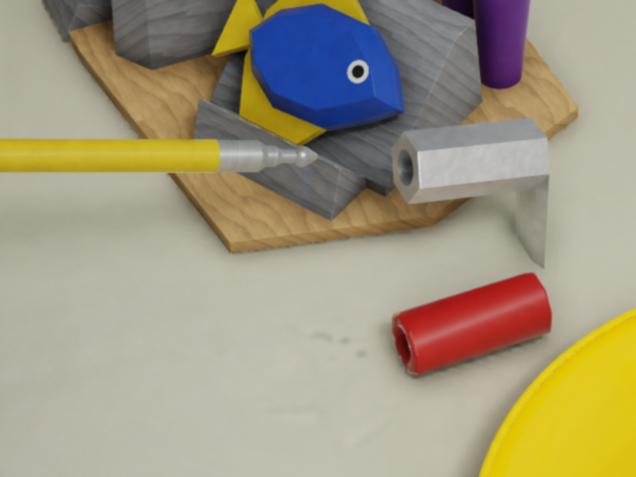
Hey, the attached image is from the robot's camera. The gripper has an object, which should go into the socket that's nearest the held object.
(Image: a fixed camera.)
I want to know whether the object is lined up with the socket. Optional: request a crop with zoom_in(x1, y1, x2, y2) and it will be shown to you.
zoom_in(230, 50, 460, 280)
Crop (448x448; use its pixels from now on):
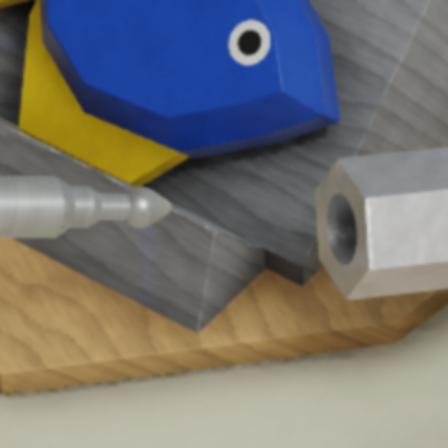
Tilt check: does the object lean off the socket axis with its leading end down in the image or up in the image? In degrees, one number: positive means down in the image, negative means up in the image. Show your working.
Leading end at (169, 207)
10 mm back along its center line: (104, 207)
If it were straight, that would be at (105, 213)
The difference has a component of 7.0 px up in the image
At about 6.92 px/mm, that's 7.0 / 6.92 = 1.0 mm
Its back end leans asin(1.0 / 10) = 6° that way, so its leading end points down in the image
So: 6
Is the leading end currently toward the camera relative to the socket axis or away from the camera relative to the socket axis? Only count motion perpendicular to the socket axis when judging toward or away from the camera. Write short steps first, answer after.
Leading end at (169, 207), socket at (341, 229)
Gap along the axis ≈ 23.8 mm
Pushed straight in, it lands at (319, 191)
Its miss has a component of 18.4 px away from the camera
Scale that way ≈ 2.76 px/mm
Offset = 18.4 / 2.76 = 6.7 mm
So: Away
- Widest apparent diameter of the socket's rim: 72 px
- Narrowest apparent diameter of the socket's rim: 29 px
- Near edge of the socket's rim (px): (356, 228)
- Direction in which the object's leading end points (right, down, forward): [0.94, -0.01, 0.35]
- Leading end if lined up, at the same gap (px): (191, 246)
